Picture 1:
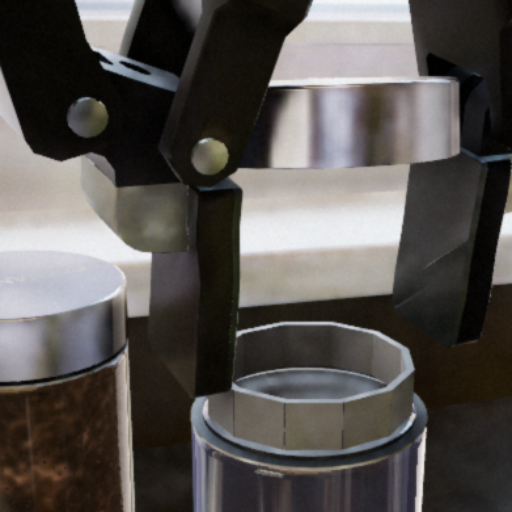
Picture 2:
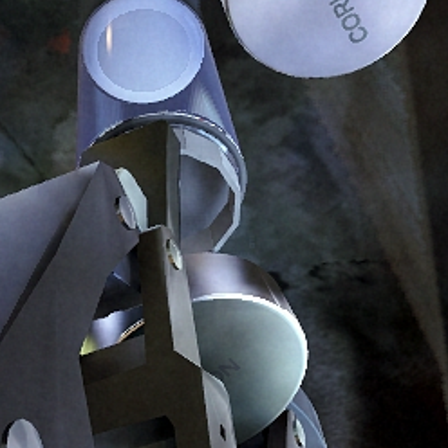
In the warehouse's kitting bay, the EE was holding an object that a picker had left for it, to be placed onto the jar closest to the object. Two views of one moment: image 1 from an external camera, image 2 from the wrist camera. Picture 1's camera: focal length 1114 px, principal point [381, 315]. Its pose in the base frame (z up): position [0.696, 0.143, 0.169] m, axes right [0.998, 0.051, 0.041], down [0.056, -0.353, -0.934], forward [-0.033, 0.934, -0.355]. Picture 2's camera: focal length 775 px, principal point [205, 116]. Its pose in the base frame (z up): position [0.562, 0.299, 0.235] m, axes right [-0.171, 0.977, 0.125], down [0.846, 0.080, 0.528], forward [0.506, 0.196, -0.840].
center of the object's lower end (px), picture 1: [332, 156]
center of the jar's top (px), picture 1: [311, 358]
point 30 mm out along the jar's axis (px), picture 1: [314, 196]
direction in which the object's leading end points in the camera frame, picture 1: [0.03, 0.97, 0.22]
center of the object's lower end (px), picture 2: [185, 338]
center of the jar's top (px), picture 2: [165, 212]
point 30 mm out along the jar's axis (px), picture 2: [176, 303]
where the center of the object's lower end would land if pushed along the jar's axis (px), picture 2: [169, 221]
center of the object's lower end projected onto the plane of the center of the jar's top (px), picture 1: [327, 356]

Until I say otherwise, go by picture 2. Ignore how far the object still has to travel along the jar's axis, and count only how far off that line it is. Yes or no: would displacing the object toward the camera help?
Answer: Yes

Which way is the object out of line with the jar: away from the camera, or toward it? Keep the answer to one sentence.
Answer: It is out of line away from the camera.

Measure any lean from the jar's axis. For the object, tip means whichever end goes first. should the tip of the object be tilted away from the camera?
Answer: no

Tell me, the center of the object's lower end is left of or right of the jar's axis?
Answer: right

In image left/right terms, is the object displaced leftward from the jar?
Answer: No

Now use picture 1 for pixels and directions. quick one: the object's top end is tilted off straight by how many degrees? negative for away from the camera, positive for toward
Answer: -8.0°

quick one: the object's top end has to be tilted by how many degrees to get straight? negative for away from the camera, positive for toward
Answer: +8.0°
